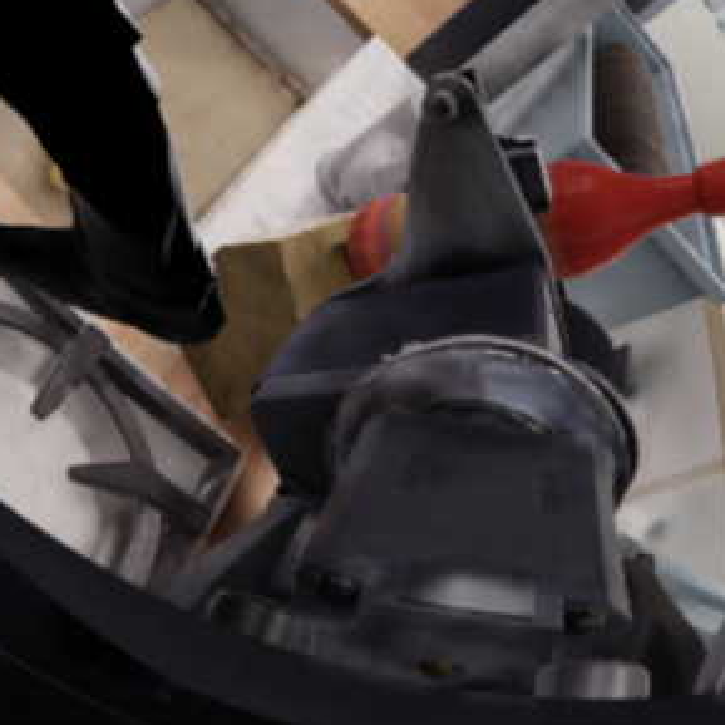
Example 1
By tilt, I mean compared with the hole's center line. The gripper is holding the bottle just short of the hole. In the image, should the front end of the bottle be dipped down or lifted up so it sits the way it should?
up
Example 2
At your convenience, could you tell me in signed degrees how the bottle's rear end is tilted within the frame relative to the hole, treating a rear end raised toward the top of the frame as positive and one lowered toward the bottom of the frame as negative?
+2°
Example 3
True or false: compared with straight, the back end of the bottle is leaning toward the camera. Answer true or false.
false
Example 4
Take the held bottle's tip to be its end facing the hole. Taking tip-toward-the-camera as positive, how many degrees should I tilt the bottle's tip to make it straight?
-5 degrees
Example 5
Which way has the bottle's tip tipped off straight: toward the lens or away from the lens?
Toward the lens, by 5°.
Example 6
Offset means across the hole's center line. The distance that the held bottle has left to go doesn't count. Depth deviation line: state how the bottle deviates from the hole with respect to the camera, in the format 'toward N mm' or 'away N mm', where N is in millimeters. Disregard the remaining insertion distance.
toward 17.1 mm
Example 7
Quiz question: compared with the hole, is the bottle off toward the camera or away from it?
Toward it
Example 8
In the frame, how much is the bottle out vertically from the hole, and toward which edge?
11.3 mm, toward the top edge
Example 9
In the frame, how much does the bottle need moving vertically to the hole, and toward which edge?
11.3 mm, toward the bottom edge
